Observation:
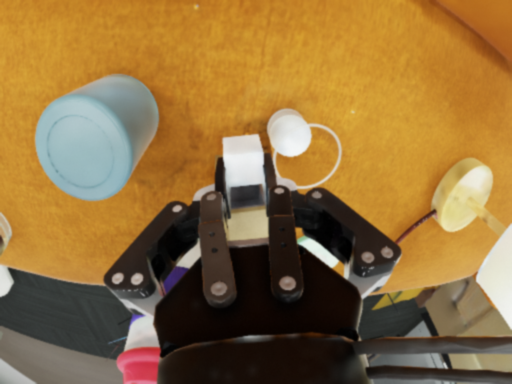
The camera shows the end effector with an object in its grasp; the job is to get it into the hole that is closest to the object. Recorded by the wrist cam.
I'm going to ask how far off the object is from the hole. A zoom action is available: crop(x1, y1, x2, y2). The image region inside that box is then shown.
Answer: crop(180, 120, 310, 250)
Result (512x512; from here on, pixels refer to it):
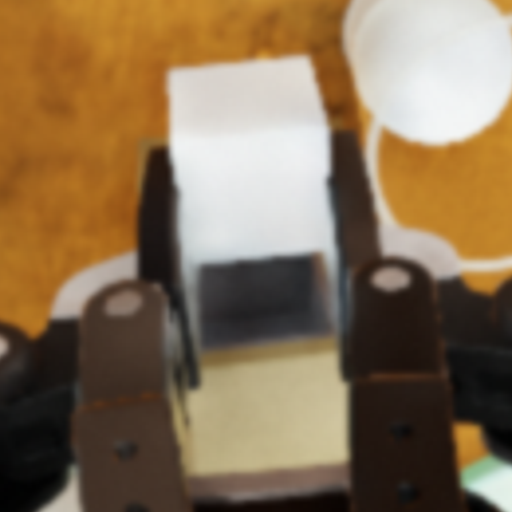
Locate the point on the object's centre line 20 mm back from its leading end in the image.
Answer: (245, 118)
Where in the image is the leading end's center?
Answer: (254, 216)
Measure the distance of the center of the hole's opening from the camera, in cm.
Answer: 19.5 cm
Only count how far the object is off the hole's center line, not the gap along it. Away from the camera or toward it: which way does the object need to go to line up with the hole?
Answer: away
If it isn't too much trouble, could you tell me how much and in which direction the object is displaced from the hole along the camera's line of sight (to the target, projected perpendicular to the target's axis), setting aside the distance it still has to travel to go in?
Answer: 3.7 mm toward the camera
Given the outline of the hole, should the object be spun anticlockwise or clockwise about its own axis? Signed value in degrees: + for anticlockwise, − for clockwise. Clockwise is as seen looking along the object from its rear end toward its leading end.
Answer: 1
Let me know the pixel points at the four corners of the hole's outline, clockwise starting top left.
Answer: (181, 267), (310, 252), (331, 331), (187, 348)
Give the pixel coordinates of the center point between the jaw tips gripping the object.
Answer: (254, 190)
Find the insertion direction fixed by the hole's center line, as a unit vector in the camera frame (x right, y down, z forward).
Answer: [0.05, 0.81, 0.58]
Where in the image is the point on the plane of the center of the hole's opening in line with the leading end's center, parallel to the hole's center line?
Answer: (262, 308)
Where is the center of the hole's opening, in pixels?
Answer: (252, 298)
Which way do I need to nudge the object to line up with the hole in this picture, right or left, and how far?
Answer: Left, 1.6 mm
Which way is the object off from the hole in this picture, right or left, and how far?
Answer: Right, 1.6 mm
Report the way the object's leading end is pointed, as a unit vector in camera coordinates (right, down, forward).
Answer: [0.04, 0.77, 0.64]
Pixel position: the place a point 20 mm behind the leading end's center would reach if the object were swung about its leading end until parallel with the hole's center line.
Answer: (245, 113)
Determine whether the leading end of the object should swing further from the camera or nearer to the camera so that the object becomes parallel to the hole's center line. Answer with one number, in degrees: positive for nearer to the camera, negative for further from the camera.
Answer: 5
